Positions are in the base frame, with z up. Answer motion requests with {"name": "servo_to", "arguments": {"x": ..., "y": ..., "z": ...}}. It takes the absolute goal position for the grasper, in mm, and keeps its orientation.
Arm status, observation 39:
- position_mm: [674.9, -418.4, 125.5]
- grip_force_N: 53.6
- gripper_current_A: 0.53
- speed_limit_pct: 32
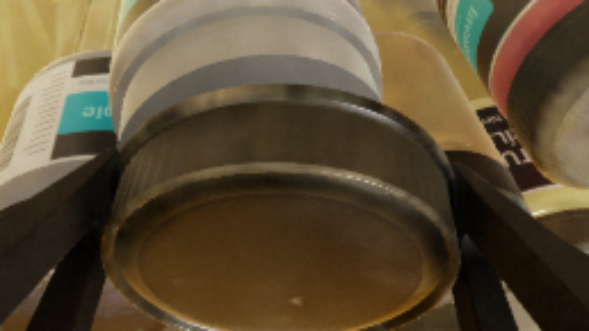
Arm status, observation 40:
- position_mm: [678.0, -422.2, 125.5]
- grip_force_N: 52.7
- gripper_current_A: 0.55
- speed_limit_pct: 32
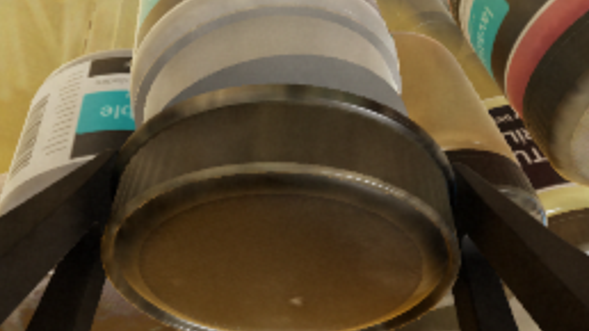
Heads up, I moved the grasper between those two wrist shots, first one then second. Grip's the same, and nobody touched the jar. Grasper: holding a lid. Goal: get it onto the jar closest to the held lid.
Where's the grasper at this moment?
[678.0, -422.2, 125.5]
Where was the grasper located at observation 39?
[674.9, -418.4, 125.5]
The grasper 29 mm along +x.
{"name": "servo_to", "arguments": {"x": 707.0, "y": -422.2, "z": 125.5}}
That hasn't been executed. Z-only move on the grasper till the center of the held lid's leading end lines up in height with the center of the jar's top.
{"name": "servo_to", "arguments": {"x": 678.0, "y": -422.2, "z": 113.8}}
